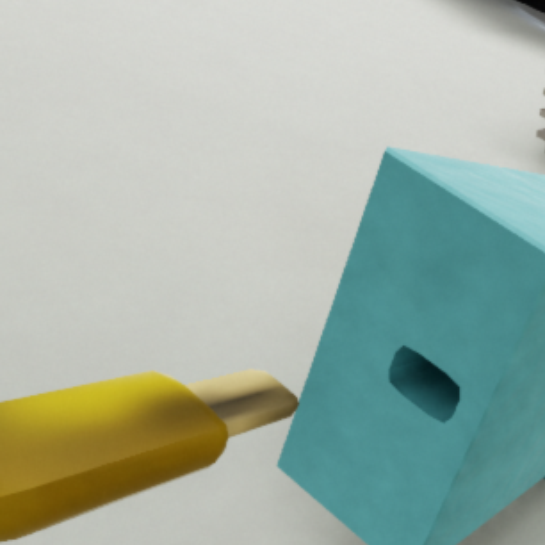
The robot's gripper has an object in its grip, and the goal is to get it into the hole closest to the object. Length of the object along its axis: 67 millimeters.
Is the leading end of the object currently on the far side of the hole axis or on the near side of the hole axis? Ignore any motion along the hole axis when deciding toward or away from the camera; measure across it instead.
Near side

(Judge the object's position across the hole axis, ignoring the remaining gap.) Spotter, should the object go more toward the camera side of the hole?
No
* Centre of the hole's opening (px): [423, 384]
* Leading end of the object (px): [279, 390]
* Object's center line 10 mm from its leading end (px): [149, 427]

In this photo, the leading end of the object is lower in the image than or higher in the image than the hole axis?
Higher

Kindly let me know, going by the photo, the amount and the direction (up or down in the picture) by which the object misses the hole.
Up, 4.1 mm
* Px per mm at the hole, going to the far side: 5.8

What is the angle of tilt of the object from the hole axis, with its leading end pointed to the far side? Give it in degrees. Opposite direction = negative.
-1
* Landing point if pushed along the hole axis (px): [448, 344]

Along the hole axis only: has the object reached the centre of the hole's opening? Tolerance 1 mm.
No
